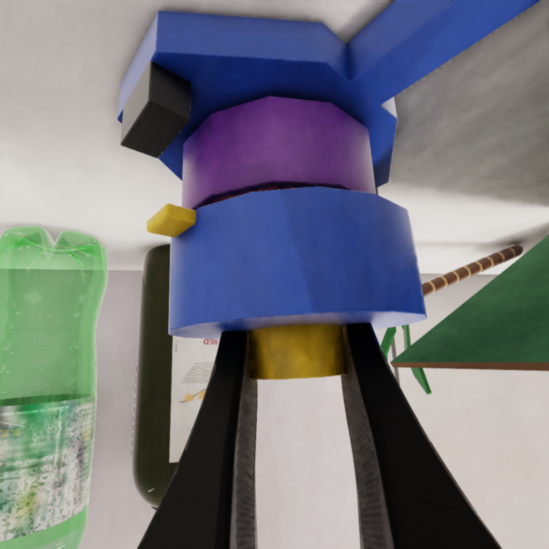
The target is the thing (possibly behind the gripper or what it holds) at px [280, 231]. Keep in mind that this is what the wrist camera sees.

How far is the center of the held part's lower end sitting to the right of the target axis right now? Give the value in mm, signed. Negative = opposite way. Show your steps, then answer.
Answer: Leading end at (289, 243), target at (280, 231)
Gap along the axis ≈ 5.6 mm
Pushed straight on, it lands at (288, 226)
Its miss has a component of 7.8 px right
Scale that way ≈ 3.13 px/mm
Offset = 7.8 / 3.13 = 2.5 mm
=> 2.5

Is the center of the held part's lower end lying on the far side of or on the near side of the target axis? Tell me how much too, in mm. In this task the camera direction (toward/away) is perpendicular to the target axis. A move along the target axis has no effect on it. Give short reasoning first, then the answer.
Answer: Leading end at (289, 243), target at (280, 231)
Gap along the axis ≈ 5.6 mm
Pushed straight on, it lands at (288, 226)
Its miss has a component of 3.7 px to the near side
Scale that way ≈ 1.16 px/mm
Offset = 3.7 / 1.16 = 3.2 mm
=> 3.2 mm to the near side

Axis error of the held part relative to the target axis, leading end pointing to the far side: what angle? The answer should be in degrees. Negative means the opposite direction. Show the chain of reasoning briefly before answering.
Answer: If it were straight, the held part would be seen about 71° from end-on
It's seen about 71° from end-on
Its rear end leans 71 - 71 = 0°
=> 0
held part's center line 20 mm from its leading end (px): (293, 307)
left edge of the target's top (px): (185, 236)
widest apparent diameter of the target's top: 198 px
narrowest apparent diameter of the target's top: 75 px
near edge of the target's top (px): (276, 181)
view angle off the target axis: 69°
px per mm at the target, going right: 3.1
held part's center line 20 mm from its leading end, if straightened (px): (292, 307)
